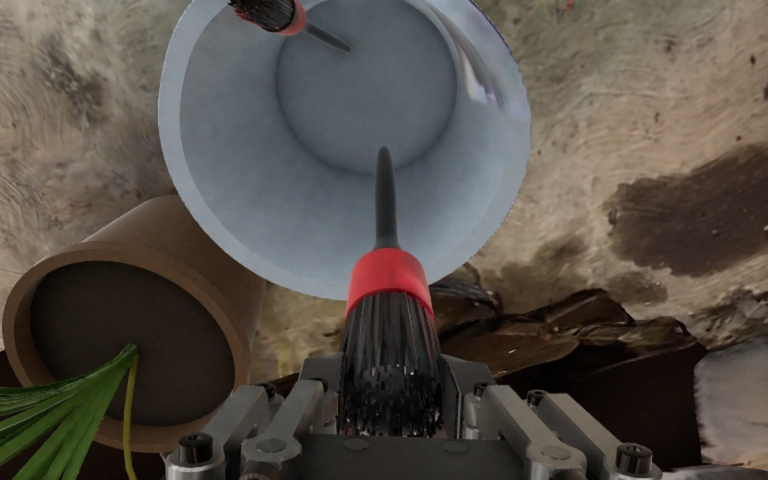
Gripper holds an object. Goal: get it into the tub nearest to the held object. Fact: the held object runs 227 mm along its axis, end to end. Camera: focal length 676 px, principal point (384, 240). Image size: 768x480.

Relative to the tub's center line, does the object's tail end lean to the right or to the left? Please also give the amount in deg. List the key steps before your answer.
Leading end at (383, 149)
50 mm back along its center line: (385, 184)
If it were straight, that would be at (376, 181)
The difference has a component of 9.8 px to the right
At about 1.9 px/mm, that's 9.8 / 1.9 = 5.2 mm
Its tail end leans asin(5.2 / 50) = 6° that way, so its leading end points to the left
So: 6 degrees right

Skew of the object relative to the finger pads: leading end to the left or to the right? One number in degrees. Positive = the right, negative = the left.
0

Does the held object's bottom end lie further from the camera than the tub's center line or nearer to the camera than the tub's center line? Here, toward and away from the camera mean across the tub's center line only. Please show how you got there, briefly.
Leading end at (383, 149), tub at (342, 141)
Gap along the axis ≈ 17.5 mm
Pushed straight in, it lands at (386, 140)
Its miss has a component of 15.8 px nearer to the camera
Scale that way ≈ 1.54 px/mm
Offset = 15.8 / 1.54 = 10.3 mm
So: Nearer

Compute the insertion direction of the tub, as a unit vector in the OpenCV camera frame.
[0.08, -0.45, 0.89]

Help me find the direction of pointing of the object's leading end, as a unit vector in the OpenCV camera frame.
[-0.01, -0.49, 0.87]

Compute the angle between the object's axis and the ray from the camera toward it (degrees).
22
